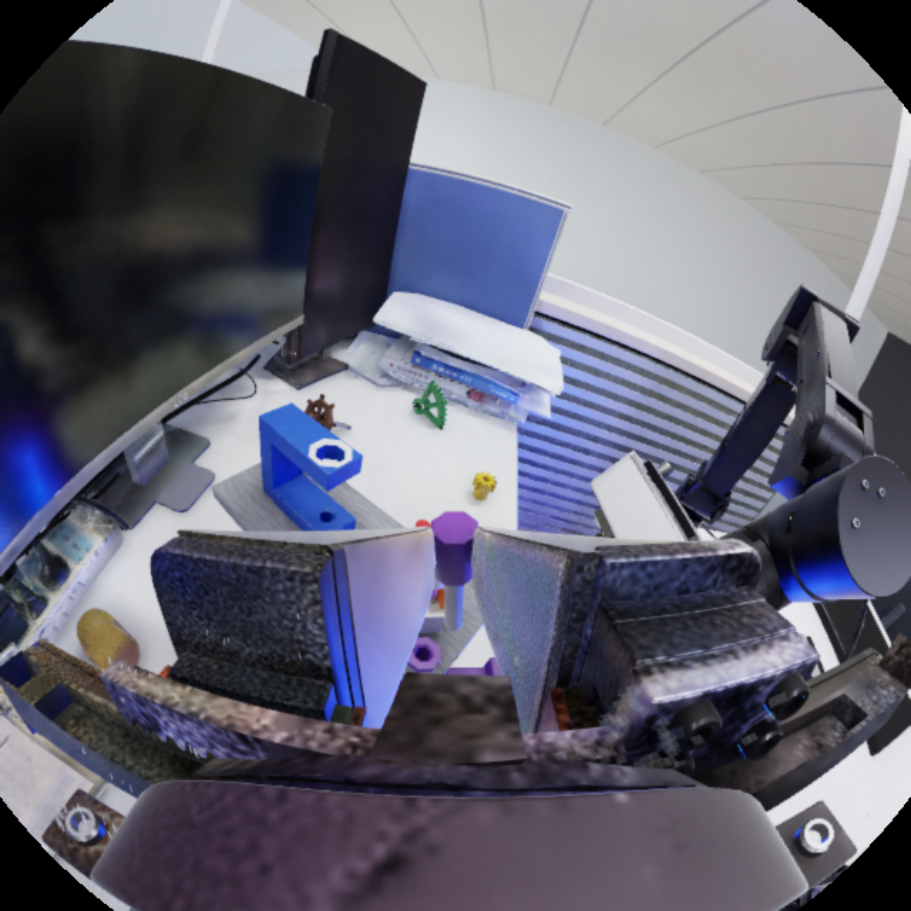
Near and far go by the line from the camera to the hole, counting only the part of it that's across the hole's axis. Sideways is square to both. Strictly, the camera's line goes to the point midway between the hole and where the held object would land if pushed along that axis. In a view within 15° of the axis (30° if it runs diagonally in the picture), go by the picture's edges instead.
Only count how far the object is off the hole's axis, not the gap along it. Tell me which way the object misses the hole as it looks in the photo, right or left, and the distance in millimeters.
Right, 6.2 millimeters
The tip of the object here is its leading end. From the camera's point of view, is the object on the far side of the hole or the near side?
The near side
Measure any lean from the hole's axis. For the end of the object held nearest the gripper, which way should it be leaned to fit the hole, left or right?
right
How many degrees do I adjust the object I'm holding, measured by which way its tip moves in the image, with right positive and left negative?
-13°
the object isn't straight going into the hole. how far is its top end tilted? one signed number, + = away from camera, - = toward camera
-6°
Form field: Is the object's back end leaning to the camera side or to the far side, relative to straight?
The back end leans 6° to the camera side.
